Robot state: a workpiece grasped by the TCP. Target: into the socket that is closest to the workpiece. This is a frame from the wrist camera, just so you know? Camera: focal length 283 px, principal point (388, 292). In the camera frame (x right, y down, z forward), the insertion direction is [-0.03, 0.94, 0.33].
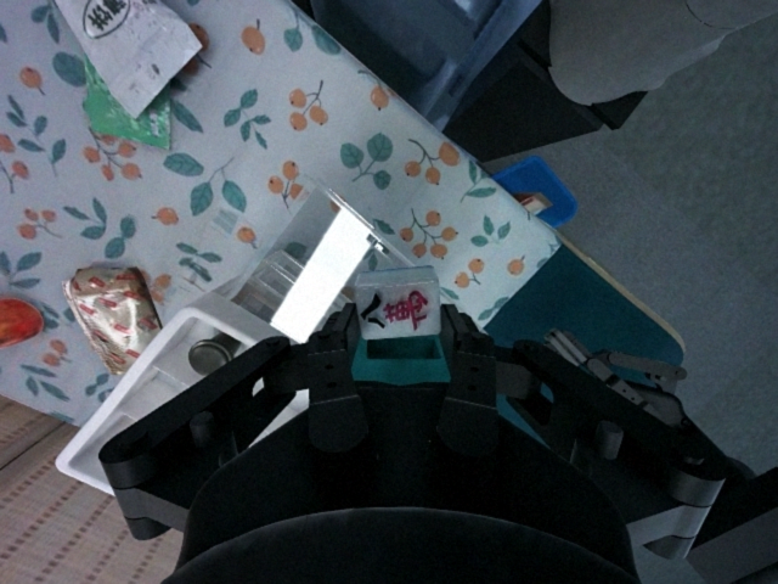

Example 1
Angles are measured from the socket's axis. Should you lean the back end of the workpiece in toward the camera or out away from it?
away
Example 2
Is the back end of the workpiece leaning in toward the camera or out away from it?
toward
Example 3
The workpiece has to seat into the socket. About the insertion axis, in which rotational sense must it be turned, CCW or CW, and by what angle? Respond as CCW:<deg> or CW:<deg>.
CCW:4
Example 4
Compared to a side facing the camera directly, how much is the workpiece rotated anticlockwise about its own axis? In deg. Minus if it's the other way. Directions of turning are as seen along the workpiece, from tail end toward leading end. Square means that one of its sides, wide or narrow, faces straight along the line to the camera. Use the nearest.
-3
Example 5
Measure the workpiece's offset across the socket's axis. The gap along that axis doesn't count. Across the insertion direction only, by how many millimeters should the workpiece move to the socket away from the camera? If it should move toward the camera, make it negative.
+21.3 mm
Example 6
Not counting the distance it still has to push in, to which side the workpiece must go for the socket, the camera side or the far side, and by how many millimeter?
To the far side, 21.3 mm.
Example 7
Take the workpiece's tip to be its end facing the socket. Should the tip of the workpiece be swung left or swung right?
It should be swung left.
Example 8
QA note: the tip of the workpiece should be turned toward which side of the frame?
Left
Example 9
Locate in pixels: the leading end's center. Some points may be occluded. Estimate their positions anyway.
(401, 328)
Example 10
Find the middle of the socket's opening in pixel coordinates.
(402, 348)
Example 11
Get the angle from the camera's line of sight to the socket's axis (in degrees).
60°
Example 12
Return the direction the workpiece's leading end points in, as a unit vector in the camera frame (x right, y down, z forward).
[0.11, 0.91, 0.40]
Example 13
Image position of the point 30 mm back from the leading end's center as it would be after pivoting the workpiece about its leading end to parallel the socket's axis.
(403, 278)
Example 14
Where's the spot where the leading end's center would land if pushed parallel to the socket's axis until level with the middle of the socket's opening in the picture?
(399, 366)
